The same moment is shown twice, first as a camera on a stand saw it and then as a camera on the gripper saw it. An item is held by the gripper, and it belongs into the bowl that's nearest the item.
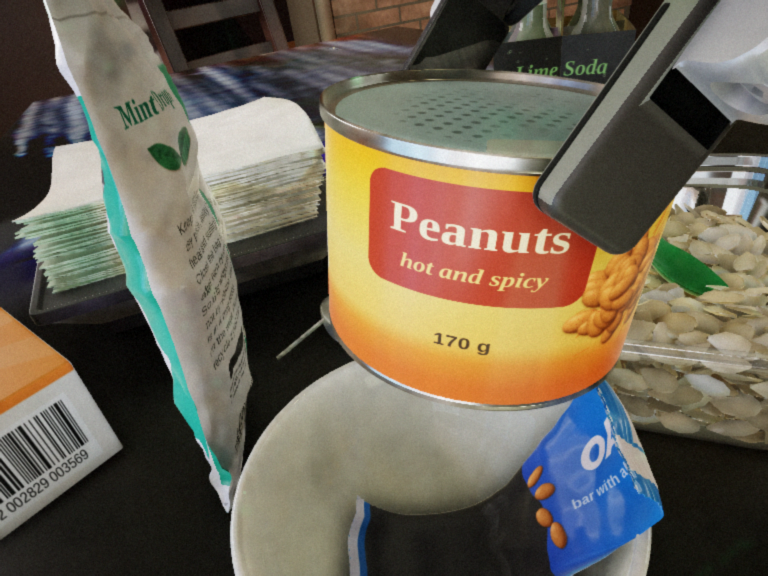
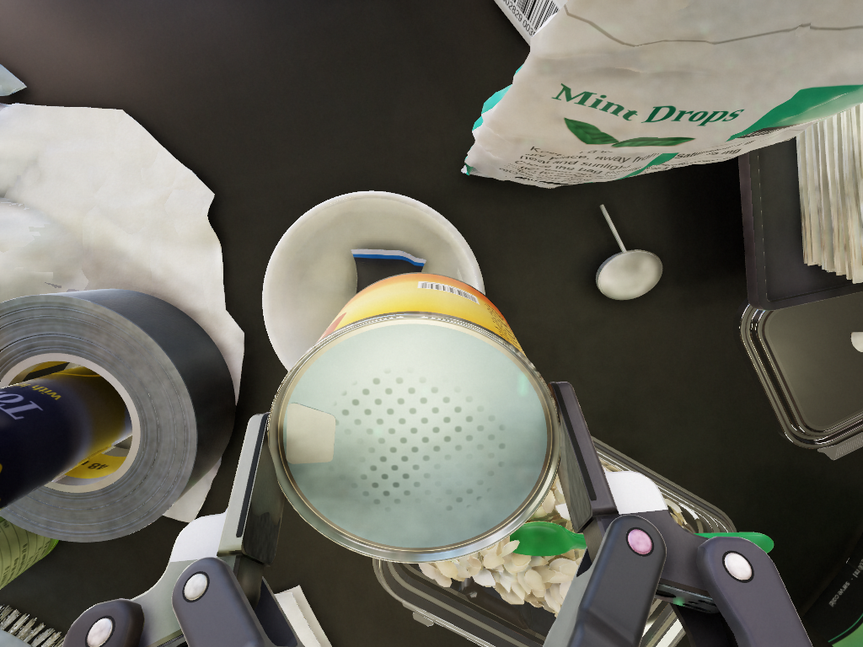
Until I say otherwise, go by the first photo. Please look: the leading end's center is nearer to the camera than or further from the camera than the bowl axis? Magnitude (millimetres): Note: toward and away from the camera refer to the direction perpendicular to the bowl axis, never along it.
further, 29.6 mm
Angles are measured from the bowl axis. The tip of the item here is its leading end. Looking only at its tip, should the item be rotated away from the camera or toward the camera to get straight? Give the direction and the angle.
Away from the camera, 2.2°
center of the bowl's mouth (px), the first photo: [429, 471]
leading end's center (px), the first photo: [471, 308]
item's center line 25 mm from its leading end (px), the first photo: [482, 232]
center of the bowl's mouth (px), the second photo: [373, 307]
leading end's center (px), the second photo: [420, 367]
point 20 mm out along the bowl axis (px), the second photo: [367, 312]
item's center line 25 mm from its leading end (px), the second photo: [418, 395]
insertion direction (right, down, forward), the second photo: [0.01, -0.15, 0.99]
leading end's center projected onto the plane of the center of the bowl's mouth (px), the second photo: [423, 349]
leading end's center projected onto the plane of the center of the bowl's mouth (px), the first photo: [475, 393]
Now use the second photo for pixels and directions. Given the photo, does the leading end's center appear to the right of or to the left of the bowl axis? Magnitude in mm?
right, 25.4 mm
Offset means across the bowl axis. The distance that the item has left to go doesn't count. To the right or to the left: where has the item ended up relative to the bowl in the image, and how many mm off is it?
To the right, 25.4 mm
